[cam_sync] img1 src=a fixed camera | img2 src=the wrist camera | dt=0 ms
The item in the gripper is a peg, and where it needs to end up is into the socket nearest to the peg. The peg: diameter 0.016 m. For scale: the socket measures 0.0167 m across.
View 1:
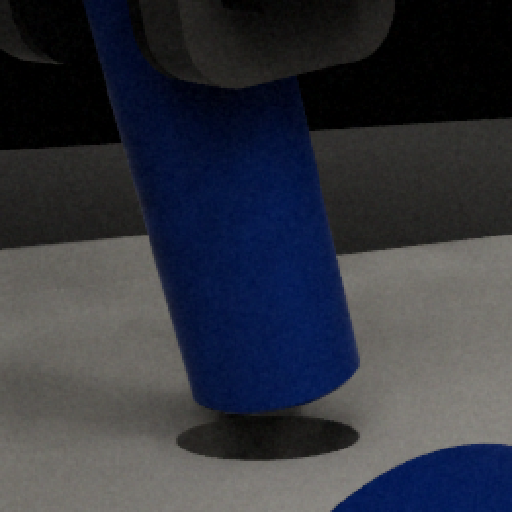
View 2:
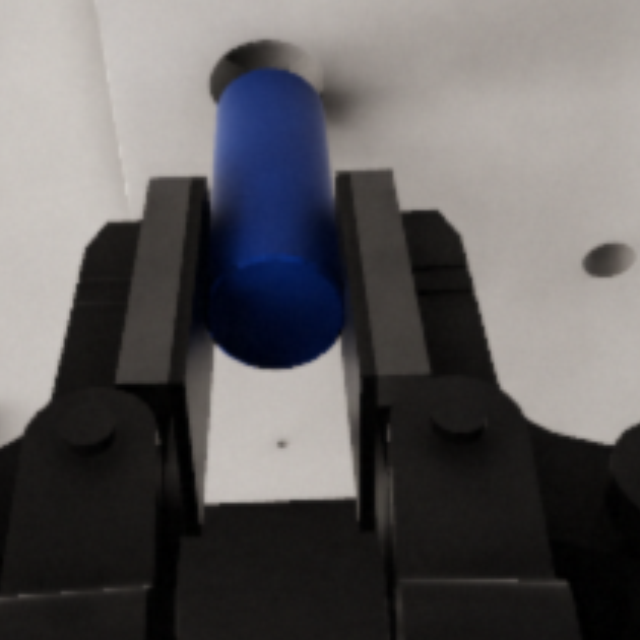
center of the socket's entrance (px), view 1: (268, 436)
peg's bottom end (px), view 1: (277, 379)
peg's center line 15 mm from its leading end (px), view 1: (241, 233)
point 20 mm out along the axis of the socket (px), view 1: (261, 229)
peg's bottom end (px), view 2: (270, 116)
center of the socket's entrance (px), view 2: (266, 85)
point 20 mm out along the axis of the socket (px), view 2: (270, 178)
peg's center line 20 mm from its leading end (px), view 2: (271, 184)
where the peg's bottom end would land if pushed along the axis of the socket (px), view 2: (268, 92)
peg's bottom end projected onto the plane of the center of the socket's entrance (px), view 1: (279, 432)
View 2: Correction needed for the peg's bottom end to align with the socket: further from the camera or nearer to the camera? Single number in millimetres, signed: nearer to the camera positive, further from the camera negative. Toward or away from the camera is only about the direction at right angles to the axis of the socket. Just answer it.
1.5
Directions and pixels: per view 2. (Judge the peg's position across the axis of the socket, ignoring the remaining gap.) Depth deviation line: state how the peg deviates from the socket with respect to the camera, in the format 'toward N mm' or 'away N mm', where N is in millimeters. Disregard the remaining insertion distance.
away 1.5 mm
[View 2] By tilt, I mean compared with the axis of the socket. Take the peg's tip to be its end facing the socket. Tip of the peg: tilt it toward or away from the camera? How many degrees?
Toward, 14°
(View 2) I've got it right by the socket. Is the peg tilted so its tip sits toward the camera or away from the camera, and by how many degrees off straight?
Tip away from the camera, 14°
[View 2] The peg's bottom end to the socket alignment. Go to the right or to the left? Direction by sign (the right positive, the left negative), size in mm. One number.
-0.3
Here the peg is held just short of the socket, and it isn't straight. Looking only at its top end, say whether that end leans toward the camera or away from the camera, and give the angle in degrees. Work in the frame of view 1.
Toward the camera, 10°
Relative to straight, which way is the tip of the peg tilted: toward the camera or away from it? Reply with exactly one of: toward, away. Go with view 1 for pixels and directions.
away
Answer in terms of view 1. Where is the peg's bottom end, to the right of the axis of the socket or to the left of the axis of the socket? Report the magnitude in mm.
1.0 mm right
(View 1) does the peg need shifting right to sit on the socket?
no
